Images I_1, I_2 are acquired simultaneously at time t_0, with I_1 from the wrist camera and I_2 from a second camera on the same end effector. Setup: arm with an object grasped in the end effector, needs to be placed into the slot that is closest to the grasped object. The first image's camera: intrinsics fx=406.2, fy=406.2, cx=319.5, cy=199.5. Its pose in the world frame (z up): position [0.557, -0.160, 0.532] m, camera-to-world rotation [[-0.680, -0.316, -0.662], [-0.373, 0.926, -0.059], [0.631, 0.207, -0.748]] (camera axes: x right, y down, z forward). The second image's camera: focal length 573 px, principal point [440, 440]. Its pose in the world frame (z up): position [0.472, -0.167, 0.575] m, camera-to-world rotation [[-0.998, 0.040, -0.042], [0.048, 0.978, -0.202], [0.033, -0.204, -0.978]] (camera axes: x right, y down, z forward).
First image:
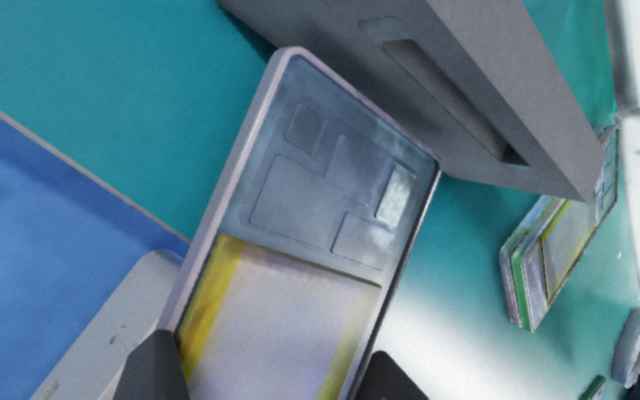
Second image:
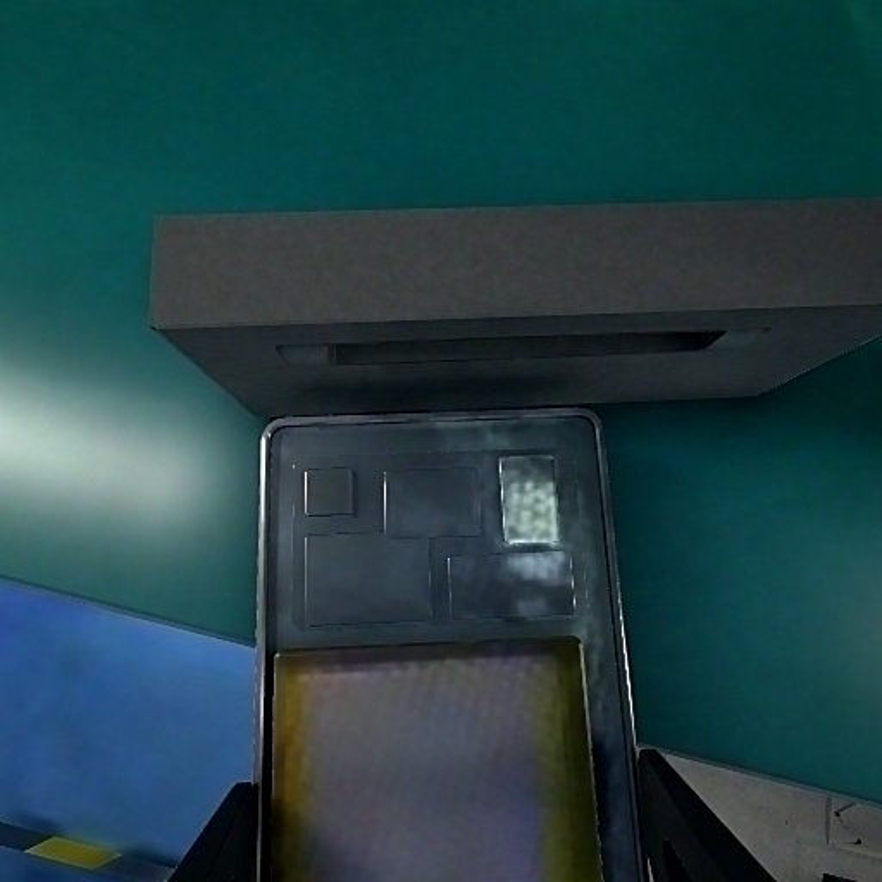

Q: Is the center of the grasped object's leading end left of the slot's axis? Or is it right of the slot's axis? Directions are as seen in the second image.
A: Left

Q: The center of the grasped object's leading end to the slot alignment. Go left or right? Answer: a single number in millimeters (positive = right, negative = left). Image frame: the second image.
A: 21.2

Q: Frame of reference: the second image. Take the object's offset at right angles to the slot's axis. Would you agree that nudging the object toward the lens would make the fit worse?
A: No

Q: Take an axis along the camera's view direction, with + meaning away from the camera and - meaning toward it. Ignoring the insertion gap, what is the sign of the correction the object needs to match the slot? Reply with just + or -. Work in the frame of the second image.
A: -

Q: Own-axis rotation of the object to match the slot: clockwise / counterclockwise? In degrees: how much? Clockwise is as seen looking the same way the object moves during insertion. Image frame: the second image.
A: 1° clockwise

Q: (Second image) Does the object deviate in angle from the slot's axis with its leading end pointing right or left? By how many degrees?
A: 1° right
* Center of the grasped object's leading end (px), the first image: [377, 111]
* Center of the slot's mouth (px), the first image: [468, 115]
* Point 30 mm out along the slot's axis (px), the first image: [434, 203]
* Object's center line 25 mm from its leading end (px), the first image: [348, 183]
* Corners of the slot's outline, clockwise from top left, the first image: [377, 42], [412, 38], [530, 166], [501, 162]
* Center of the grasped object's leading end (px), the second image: [433, 415]
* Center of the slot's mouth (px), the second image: [523, 348]
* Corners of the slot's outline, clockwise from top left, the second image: [320, 345], [729, 330], [703, 350], [328, 364]
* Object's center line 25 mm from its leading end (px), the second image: [437, 519]
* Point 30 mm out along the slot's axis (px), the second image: [535, 488]
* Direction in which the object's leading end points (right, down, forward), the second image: [-0.04, -0.98, 0.21]
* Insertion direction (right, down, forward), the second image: [-0.05, -0.98, 0.20]
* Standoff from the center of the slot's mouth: 8.9 mm
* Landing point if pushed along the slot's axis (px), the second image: [431, 379]
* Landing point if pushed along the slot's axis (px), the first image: [387, 85]
